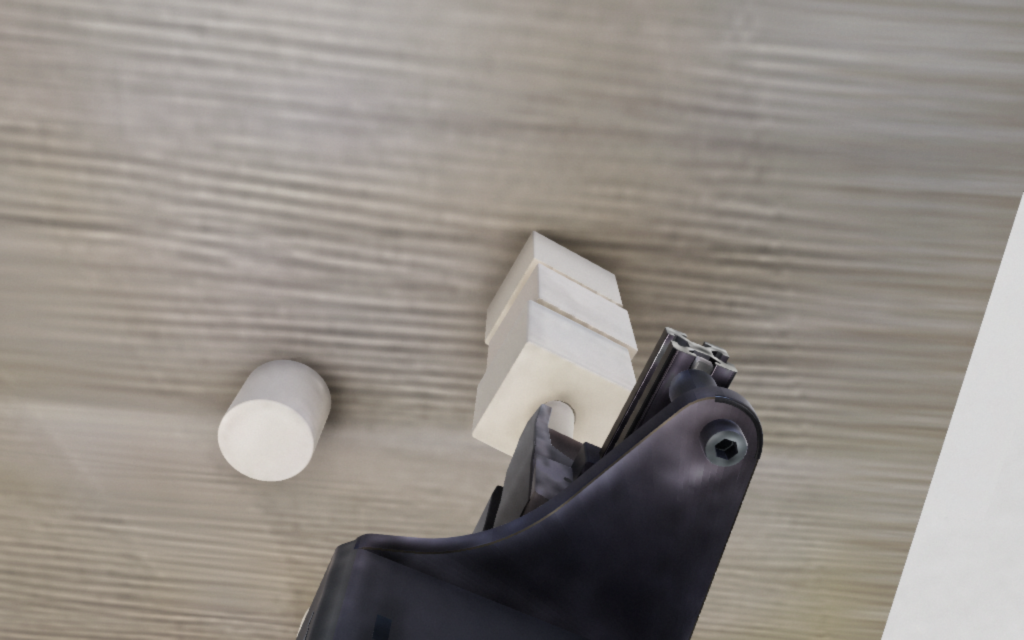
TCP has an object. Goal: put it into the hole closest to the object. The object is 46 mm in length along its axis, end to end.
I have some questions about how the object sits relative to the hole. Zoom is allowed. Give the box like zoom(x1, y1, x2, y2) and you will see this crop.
zoom(510, 350, 610, 450)
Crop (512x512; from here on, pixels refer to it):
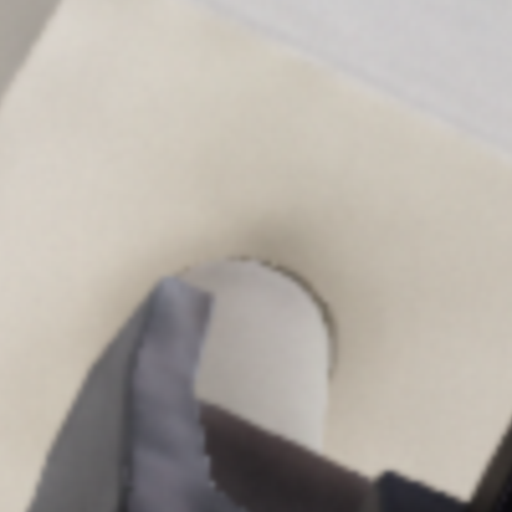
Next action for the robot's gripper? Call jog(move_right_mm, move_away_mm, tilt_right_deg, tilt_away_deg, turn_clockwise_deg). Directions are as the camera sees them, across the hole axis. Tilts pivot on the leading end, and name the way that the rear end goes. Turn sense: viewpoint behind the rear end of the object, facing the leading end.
jog(0.0, 2.5, 4, 6, 0)
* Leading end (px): [234, 345]
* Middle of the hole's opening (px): [235, 349]
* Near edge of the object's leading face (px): [230, 256]
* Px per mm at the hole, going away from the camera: 19.1
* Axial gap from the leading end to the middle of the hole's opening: 4 mm
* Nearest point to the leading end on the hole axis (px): [237, 394]
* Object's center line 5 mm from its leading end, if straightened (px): [238, 397]
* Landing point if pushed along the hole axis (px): [232, 301]
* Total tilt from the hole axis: 7 degrees
